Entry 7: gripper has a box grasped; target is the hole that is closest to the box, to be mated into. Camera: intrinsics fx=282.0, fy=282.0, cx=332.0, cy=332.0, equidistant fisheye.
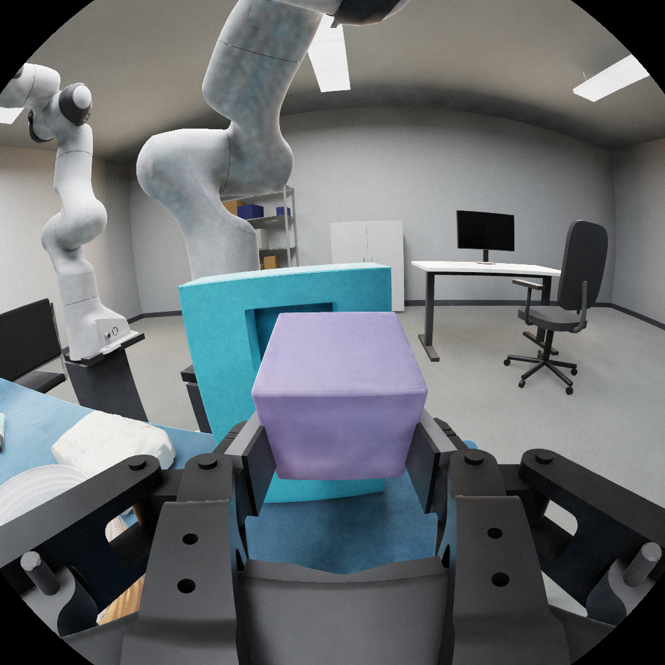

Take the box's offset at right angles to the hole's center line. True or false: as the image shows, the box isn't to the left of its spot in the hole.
True
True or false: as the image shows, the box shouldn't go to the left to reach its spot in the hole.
False
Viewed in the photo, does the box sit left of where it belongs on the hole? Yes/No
No
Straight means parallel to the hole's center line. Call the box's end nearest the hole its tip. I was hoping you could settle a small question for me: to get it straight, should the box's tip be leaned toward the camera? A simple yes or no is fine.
No
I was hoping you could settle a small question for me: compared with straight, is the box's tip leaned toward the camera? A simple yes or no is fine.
Yes
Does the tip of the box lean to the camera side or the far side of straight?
It leans to the camera side, by 13°.
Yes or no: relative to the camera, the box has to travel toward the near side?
No
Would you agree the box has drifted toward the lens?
Yes
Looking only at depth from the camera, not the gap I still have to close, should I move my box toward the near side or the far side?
Toward the far side.
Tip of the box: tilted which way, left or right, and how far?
7° to the right
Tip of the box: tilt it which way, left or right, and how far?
7° to the left
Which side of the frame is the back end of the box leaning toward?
Left
